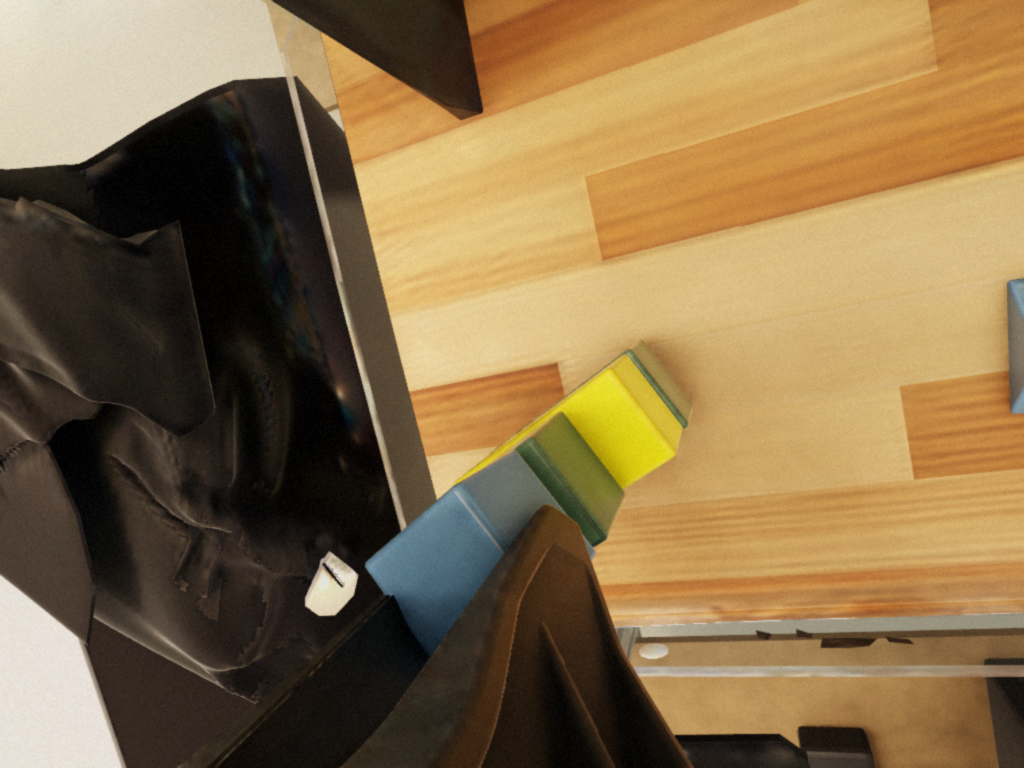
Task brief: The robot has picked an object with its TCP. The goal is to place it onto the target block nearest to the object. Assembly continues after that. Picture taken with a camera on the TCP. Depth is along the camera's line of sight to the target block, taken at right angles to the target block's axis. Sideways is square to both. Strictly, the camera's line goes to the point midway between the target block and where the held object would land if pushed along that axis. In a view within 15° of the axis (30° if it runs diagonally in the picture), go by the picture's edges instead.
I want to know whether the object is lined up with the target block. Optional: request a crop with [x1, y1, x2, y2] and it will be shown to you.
[360, 270, 700, 610]
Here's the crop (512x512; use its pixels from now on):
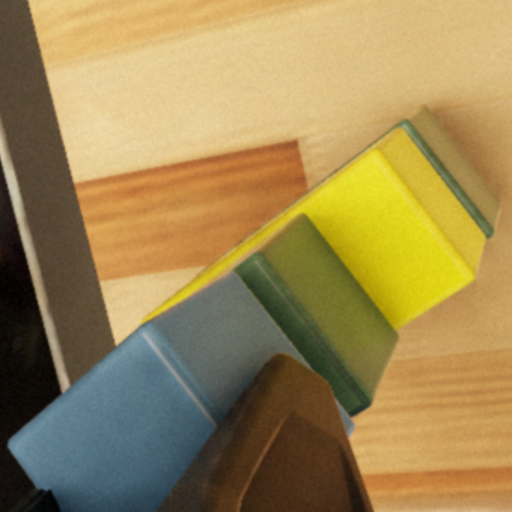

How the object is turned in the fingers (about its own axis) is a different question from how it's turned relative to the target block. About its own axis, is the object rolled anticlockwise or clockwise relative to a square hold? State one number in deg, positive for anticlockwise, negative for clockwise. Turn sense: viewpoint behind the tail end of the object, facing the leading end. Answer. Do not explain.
+13

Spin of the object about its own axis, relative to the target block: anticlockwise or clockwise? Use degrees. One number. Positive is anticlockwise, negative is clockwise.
+4

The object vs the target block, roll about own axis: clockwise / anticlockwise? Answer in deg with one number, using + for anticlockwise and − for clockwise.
+4

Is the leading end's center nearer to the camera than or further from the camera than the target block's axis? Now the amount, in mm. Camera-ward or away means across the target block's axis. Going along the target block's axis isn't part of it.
2 mm further

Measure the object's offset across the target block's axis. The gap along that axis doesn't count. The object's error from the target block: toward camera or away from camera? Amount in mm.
Away from camera, 2 mm.

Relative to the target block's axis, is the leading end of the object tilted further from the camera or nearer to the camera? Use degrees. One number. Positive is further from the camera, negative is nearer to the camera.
+1

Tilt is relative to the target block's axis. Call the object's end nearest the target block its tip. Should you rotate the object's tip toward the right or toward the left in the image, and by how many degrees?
Toward the left, 5°
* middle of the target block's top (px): (244, 376)
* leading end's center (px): (228, 398)
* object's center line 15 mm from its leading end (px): (187, 436)
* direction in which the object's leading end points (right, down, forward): [0.38, -0.13, 0.91]
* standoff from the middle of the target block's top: 4 mm
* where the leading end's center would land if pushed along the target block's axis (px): (237, 387)
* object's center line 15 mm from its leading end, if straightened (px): (193, 443)
